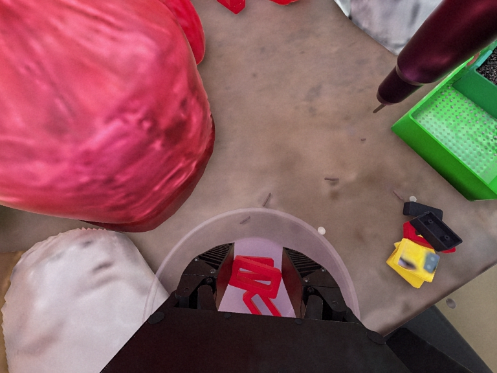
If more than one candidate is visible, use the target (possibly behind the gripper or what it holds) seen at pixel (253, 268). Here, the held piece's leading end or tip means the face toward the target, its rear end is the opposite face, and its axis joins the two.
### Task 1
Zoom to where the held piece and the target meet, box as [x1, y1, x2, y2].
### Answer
[230, 220, 330, 320]
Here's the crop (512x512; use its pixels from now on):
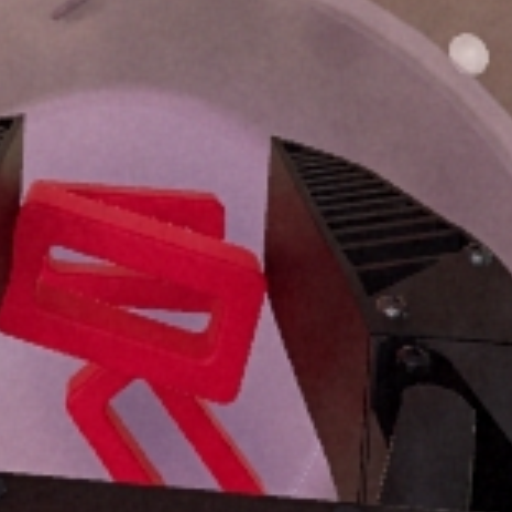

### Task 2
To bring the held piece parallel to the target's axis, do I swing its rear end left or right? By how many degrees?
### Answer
right, 2°

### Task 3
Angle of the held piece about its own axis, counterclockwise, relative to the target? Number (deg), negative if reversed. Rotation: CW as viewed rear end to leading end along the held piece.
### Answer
-13

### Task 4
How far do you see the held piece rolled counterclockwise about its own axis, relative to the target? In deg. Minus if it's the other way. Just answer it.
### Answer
-13

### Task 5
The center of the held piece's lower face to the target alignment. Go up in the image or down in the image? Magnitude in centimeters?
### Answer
down, 0.31 cm

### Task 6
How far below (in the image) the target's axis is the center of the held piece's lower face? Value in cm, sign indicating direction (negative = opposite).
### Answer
-0.31

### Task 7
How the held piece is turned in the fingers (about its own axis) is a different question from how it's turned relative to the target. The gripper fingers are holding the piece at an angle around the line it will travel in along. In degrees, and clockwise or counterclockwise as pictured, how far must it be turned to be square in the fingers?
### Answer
12 degrees, counterclockwise

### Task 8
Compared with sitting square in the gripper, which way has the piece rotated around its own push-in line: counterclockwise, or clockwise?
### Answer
It has rotated clockwise, by 12 degrees.
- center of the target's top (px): (122, 250)
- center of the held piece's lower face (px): (128, 277)
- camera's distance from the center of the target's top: 22.7 cm
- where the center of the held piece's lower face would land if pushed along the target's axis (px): (123, 235)
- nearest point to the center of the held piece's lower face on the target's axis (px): (127, 295)
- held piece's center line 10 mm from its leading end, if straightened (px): (130, 293)
